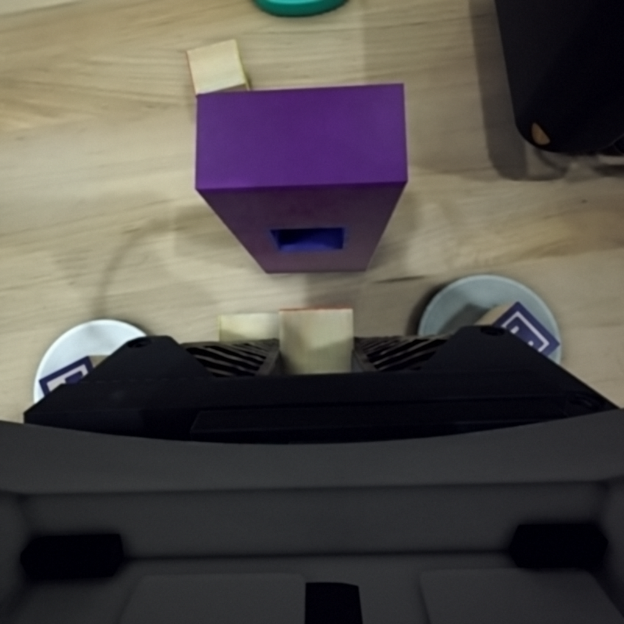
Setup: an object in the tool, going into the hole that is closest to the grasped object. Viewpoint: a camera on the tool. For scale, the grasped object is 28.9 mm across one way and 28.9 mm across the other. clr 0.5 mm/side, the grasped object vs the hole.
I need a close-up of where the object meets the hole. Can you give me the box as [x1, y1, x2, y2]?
[210, 190, 460, 440]
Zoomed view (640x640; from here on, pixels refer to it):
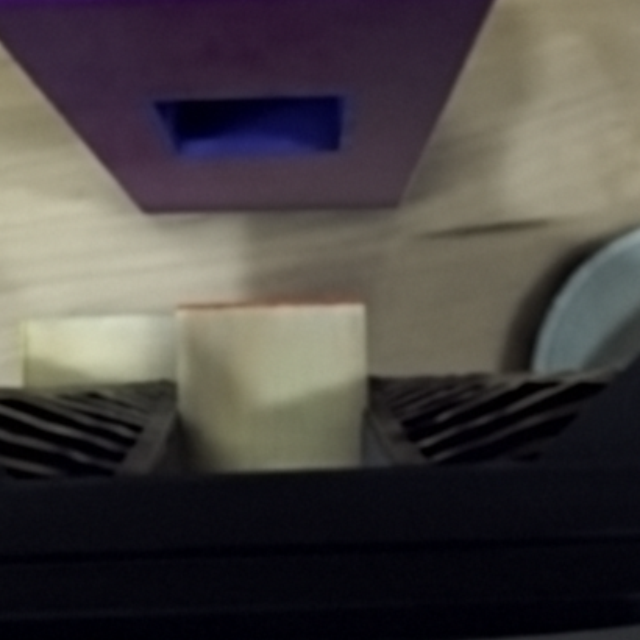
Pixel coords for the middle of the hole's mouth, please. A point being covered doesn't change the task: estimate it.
(254, 128)
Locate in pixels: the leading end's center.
(270, 310)
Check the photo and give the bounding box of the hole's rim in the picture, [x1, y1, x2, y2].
[151, 95, 346, 155]
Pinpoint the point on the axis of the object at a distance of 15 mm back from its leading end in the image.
(272, 398)
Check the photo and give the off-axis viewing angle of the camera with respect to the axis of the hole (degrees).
72
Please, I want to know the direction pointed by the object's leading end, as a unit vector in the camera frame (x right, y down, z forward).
[-0.03, -1.00, 0.09]
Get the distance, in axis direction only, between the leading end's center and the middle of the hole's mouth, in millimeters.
30.7
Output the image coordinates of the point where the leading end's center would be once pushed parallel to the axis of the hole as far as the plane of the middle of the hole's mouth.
(267, 134)
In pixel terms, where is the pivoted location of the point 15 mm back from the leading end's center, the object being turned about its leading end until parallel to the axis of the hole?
(271, 398)
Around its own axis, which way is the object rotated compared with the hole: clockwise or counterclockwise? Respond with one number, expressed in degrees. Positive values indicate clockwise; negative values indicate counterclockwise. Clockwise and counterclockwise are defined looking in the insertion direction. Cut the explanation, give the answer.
2
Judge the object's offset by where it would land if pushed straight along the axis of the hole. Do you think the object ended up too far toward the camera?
No
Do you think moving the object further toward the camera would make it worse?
No
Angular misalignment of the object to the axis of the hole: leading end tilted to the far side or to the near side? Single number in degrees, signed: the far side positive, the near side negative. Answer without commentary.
-1
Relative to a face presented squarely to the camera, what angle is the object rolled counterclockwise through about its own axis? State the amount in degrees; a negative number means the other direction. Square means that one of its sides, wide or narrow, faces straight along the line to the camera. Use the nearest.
0
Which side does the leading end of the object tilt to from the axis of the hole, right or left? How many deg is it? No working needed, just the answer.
1° left
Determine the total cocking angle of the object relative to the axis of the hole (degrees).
2
